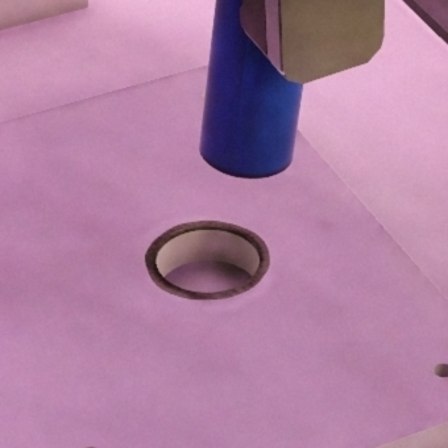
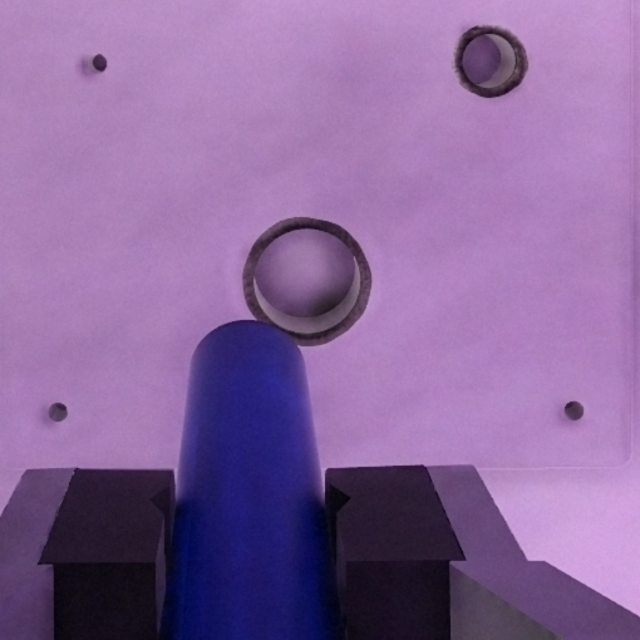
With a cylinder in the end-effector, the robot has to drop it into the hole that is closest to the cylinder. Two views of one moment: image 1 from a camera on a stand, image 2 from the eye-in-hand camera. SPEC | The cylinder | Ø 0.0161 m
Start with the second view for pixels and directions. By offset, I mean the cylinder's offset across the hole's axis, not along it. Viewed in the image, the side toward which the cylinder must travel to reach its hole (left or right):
Right

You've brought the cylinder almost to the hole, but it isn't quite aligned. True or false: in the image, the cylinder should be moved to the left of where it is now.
False

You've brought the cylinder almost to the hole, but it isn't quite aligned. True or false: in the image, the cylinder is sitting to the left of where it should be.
True

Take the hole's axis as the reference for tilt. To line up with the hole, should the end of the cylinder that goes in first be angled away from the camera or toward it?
away

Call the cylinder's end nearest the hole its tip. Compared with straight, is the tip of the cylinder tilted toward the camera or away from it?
The tip is tilted 7° toward the camera.

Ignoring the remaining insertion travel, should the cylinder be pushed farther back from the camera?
No.

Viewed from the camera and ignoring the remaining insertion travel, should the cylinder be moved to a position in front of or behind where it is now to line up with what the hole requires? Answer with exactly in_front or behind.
in_front

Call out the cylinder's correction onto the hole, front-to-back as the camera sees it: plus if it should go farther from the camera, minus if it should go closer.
-2 mm
